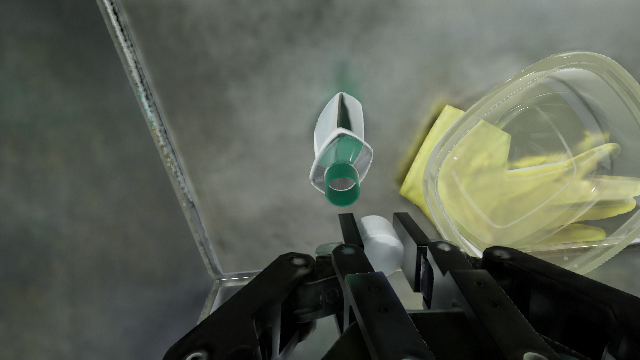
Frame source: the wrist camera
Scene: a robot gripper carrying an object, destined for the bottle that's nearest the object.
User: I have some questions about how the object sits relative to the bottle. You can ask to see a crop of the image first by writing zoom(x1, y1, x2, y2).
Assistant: zoom(300, 150, 440, 290)
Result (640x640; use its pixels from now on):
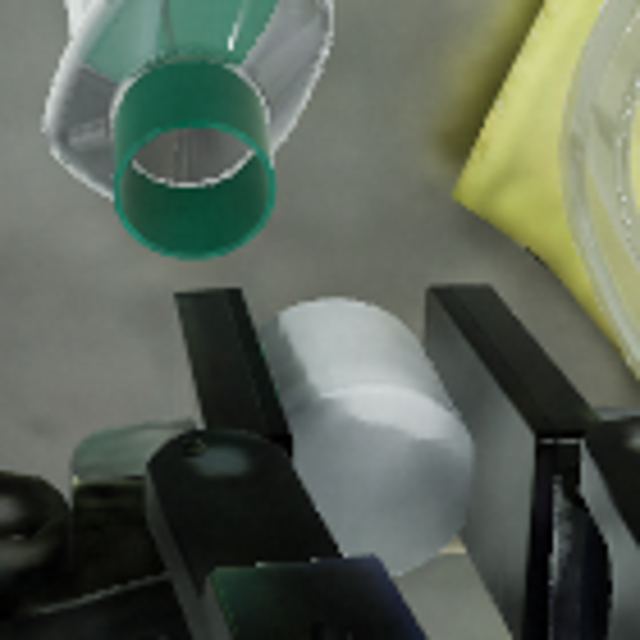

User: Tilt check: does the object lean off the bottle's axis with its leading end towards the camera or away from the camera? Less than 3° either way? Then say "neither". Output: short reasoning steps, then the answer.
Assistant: If it were straight, the object would be seen about 39° from end-on
It's seen about 32° from end-on
Its back end leans 39 - 32 = 7° towards the camera, so its leading end points away from the camera
Answer: Away

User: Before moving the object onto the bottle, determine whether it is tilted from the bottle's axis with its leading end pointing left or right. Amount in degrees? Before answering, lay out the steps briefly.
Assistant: Leading end at (325, 393)
10 mm back along its center line: (346, 442)
If it were straight, that would be at (336, 455)
The difference has a component of 11.0 px right
At about 9.84 px/mm, that's 11.0 / 9.84 = 1.1 mm
Its back end leans asin(1.1 / 10) = 6° that way, so its leading end points left
Answer: Left, 6°

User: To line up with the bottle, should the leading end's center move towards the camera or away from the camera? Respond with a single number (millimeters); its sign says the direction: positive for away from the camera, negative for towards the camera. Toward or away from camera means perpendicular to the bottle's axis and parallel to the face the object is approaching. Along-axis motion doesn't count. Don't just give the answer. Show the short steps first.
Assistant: Leading end at (325, 393), bottle at (194, 191)
Gap along the axis ≈ 30.1 mm
Pushed straight on, it lands at (299, 241)
Its miss has a component of 61.3 px away from the camera
Scale that way ≈ 6.8 px/mm
Offset = 61.3 / 6.8 = 9.0 mm
Answer: -9.0
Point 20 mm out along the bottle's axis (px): (200, 284)
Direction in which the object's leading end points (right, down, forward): [-0.07, -0.35, 0.94]
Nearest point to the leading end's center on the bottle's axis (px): (204, 339)
